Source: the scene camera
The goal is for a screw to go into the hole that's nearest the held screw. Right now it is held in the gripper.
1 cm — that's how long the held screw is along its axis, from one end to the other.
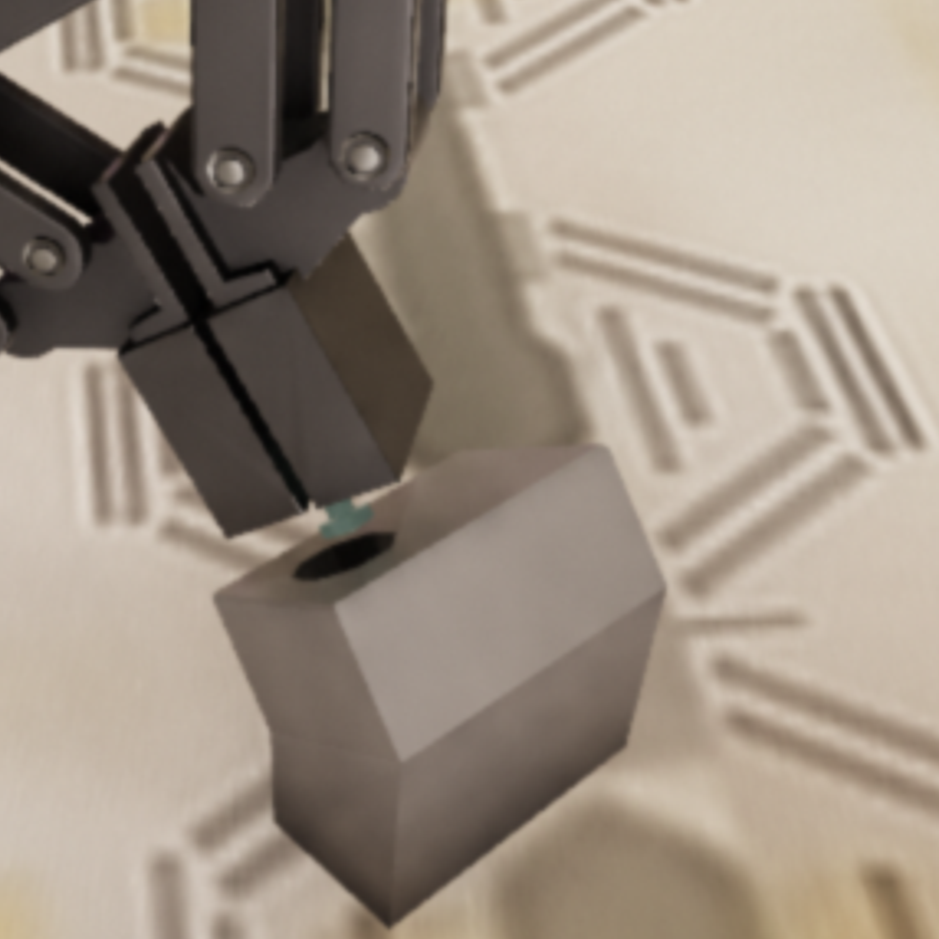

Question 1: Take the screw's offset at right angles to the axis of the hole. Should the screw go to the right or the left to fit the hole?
It should go to the left.

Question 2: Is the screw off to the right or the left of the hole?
It's off to the right.
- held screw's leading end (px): (351, 531)

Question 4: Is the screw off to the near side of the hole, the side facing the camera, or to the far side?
far
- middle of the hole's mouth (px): (344, 555)

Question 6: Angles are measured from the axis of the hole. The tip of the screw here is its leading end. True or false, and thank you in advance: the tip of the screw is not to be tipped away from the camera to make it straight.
False

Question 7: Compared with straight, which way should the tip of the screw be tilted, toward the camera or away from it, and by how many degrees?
Away from the camera, 7.9°
